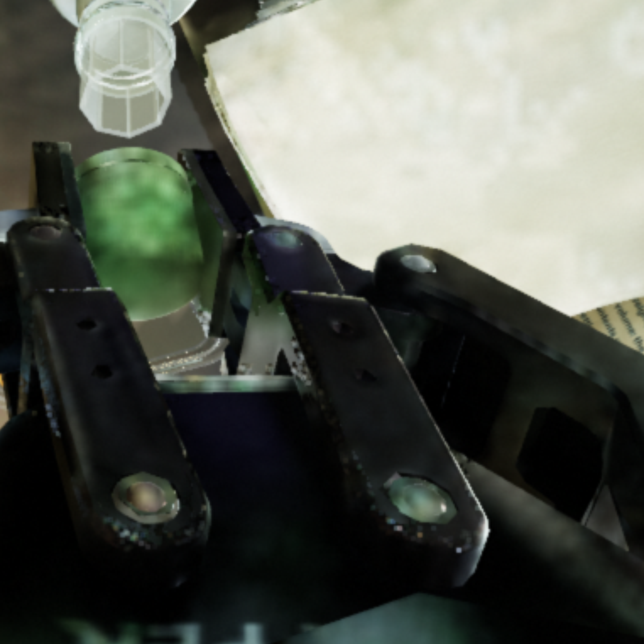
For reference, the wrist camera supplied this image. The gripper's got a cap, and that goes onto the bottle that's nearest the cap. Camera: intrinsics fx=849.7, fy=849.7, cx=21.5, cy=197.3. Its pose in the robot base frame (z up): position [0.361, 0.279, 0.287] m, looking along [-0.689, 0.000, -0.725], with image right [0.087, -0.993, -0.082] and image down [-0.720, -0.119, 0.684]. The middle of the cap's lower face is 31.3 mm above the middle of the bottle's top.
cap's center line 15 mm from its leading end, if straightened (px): (125, 246)
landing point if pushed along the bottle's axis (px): (124, 96)

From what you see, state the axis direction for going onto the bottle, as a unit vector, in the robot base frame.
[0.00, 0.00, -1.00]
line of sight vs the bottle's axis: 36.8°

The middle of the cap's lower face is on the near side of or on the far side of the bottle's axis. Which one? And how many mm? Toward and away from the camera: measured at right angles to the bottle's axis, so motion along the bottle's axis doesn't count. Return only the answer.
1.6 mm to the near side

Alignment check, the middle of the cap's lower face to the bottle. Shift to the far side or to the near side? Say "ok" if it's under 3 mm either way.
ok

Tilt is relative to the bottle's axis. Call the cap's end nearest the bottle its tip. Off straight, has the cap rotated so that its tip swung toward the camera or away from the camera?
Toward the camera

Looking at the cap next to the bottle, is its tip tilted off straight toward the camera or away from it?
Its tip is tilted off toward the camera.

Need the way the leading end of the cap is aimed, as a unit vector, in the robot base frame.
[0.07, 0.09, -0.99]
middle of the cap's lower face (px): (125, 191)

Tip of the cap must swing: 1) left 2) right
2
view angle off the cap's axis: 48.0°
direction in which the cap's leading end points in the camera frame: [-0.01, -0.74, 0.67]
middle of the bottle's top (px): (124, 102)
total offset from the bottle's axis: 1.6 mm
